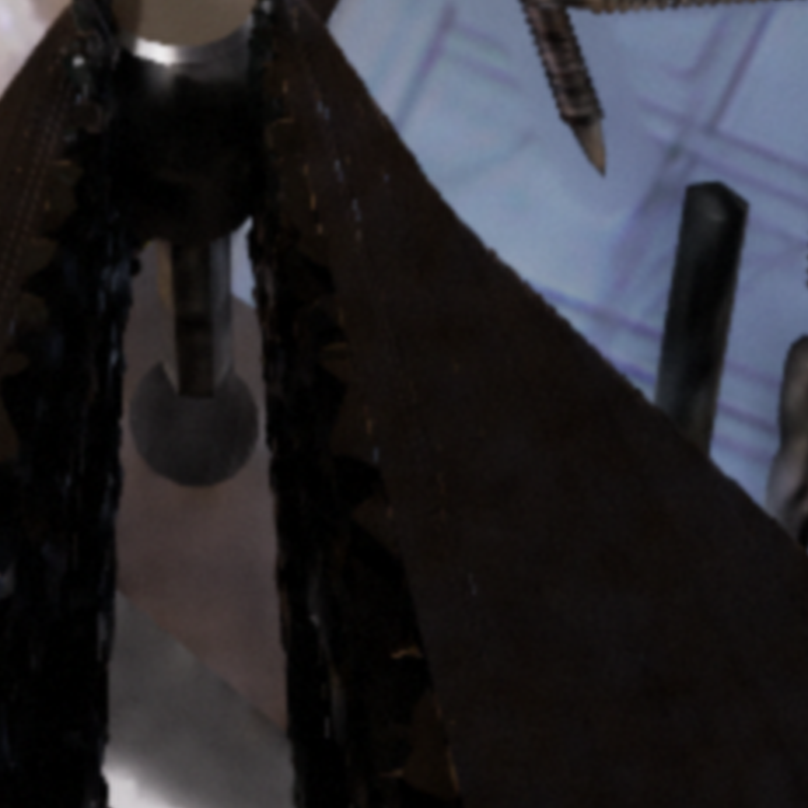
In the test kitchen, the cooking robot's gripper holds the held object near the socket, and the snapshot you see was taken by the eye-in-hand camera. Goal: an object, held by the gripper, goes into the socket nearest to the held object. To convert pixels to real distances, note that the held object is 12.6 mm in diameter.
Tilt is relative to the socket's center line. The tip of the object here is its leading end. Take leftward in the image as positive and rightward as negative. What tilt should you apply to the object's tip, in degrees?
7°
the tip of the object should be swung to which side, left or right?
left
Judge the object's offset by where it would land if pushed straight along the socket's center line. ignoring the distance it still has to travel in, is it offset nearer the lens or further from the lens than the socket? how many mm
nearer the lens, 3.4 mm
